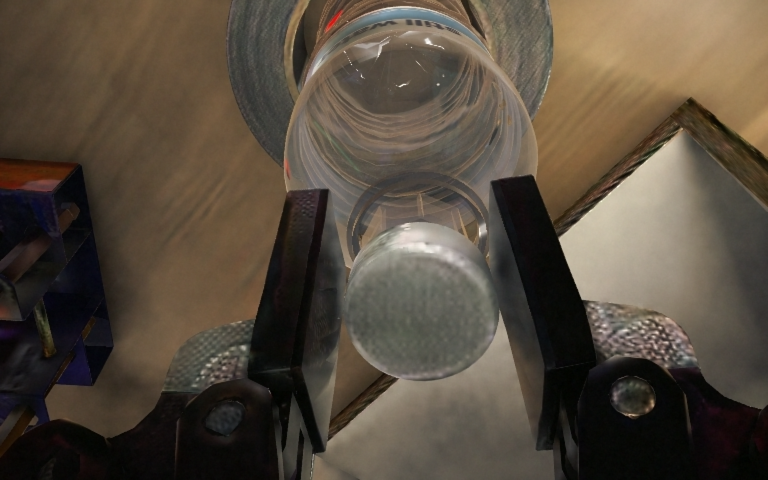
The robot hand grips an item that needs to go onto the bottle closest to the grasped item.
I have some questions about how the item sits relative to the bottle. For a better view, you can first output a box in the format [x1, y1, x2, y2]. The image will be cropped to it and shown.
[300, 140, 530, 370]
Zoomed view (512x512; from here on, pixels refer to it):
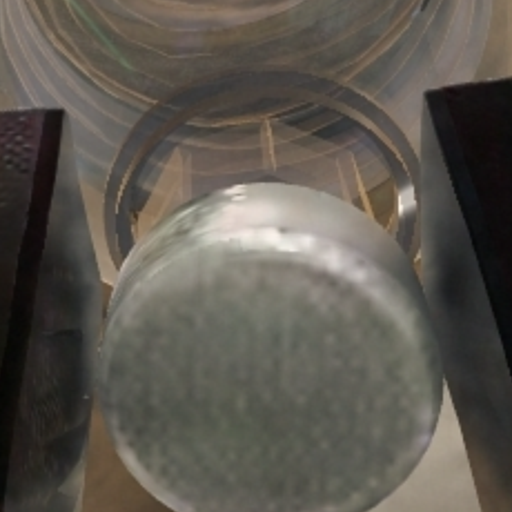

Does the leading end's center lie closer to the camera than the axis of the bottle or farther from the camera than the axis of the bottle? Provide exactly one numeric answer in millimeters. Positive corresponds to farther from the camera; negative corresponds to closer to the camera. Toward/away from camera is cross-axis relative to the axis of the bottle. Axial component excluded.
0.2

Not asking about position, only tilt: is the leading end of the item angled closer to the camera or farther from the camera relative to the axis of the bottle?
farther

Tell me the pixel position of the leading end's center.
(267, 333)

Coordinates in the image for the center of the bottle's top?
(260, 270)

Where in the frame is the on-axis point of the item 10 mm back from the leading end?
(272, 398)

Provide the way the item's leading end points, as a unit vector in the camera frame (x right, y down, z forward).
[0.01, -0.42, 0.91]

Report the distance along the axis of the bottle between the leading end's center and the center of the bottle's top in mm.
9.0 mm

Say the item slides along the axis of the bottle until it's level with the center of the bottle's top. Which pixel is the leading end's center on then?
(262, 272)

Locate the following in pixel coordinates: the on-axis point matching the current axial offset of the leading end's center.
(266, 330)

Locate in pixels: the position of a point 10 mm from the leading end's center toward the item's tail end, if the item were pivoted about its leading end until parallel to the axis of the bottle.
(274, 410)
